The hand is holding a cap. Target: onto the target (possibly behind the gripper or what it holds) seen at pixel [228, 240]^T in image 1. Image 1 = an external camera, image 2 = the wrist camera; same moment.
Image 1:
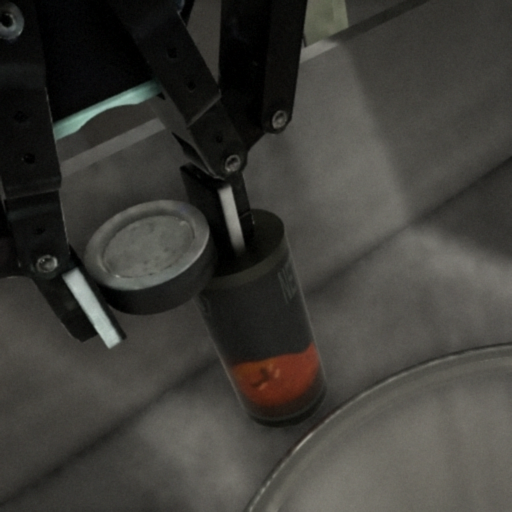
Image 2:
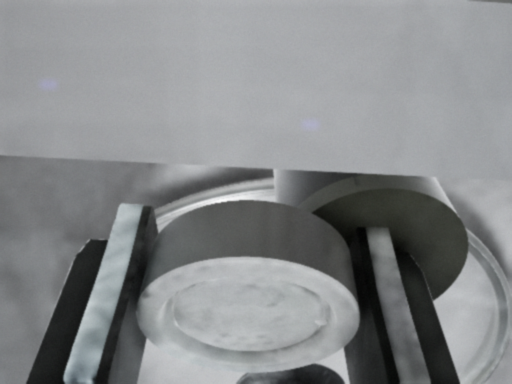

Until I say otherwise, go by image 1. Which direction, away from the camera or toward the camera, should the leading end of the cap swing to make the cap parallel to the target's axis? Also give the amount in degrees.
toward, 9°

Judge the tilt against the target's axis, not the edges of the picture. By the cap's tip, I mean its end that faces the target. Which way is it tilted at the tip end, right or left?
left

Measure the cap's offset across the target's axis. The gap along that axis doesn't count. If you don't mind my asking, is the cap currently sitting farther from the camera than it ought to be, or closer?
closer

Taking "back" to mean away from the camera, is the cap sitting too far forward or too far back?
too far forward
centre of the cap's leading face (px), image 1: (158, 267)
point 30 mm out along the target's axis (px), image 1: (202, 165)
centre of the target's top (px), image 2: (372, 264)
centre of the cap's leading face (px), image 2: (250, 268)
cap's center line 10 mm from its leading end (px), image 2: (249, 313)
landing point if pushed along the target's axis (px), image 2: (250, 254)
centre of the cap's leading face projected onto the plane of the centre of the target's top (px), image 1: (162, 276)
